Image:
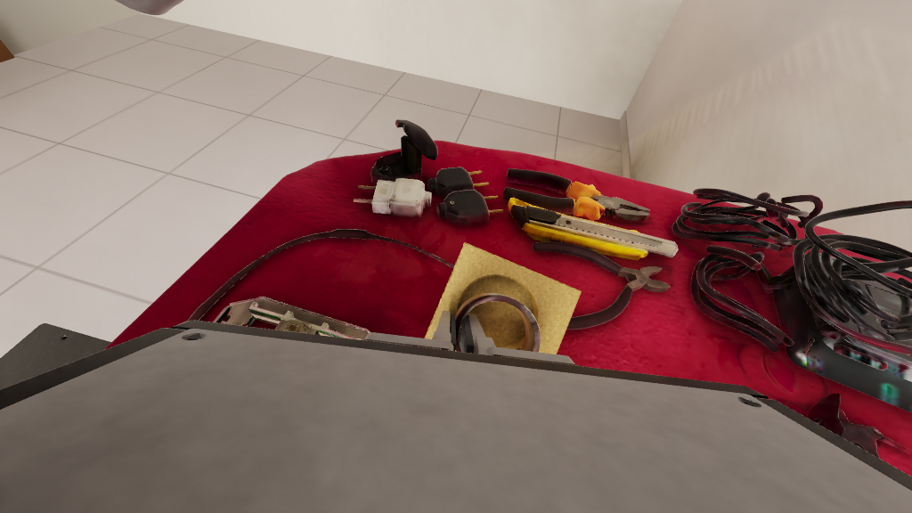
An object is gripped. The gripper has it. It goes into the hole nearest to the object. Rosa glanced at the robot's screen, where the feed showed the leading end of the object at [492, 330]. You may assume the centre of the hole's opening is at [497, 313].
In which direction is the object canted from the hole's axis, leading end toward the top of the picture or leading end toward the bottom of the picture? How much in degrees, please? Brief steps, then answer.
Leading end at [492, 330]
10 mm back along its center line: [495, 334]
If it were straight, that would be at [494, 334]
The difference has a component of 0.0 px toward the bottom of the picture
At about 1.92 px/mm, that's 0.0 / 1.92 = 0.0 mm
Its back end leans asin(0.0 / 10) = 0° that way
So: 0 degrees
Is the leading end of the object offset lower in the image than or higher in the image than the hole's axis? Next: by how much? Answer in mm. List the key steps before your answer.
Leading end at [492, 330], hole at [497, 313]
Gap along the axis ≈ 3.1 mm
Pushed straight in, it lands at [491, 329]
Its miss has a component of 16.4 px toward the bottom of the picture
Scale that way ≈ 1.78 px/mm
Offset = 16.4 / 1.78 = 9.2 mm
So: 9.2 mm lower
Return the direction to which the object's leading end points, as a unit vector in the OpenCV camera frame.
[-0.03, 0.03, 1.00]
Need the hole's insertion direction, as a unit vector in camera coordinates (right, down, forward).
[-0.02, 0.04, 1.00]
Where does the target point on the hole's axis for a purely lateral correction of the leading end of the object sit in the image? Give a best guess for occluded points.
[498, 314]
